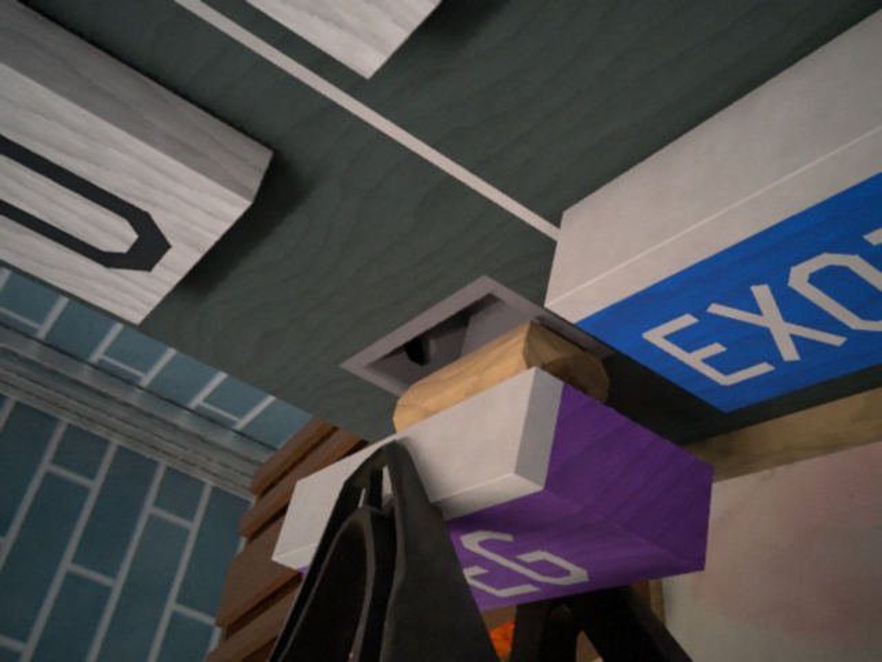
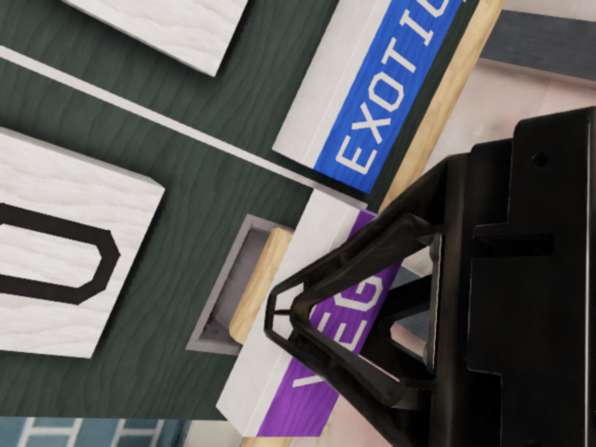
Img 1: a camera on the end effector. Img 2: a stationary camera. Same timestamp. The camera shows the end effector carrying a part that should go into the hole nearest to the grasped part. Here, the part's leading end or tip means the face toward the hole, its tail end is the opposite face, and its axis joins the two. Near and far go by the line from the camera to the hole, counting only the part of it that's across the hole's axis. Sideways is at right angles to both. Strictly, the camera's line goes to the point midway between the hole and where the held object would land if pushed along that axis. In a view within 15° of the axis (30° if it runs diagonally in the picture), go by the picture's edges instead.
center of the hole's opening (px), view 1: x=466, y=359
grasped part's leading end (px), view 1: x=500, y=373
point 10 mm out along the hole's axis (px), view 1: x=454, y=407
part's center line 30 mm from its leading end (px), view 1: x=465, y=529
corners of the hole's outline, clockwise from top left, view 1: x=364, y=368, x=489, y=294, x=583, y=349, x=448, y=410
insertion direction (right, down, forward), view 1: [0.22, -0.84, 0.49]
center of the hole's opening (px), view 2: x=247, y=289
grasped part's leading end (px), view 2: x=266, y=281
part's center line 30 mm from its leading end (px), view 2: x=321, y=321
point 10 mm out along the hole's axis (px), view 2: x=263, y=302
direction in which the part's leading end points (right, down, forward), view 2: [-0.60, -0.35, 0.72]
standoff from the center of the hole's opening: 2 mm
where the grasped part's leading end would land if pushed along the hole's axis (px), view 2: x=262, y=278
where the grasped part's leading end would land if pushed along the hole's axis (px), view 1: x=502, y=362
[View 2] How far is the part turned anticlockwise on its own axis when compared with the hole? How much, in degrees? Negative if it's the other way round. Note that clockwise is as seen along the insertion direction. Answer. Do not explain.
0
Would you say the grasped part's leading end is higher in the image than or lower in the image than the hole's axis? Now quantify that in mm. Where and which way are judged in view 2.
higher, 6 mm
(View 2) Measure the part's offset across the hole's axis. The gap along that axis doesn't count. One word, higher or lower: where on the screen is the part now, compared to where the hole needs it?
higher
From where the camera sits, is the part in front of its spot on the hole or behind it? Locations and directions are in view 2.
behind
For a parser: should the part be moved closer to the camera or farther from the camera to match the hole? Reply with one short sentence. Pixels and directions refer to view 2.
It should be moved closer to the camera.
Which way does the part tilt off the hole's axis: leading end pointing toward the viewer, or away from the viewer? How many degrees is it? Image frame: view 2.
away, 1°
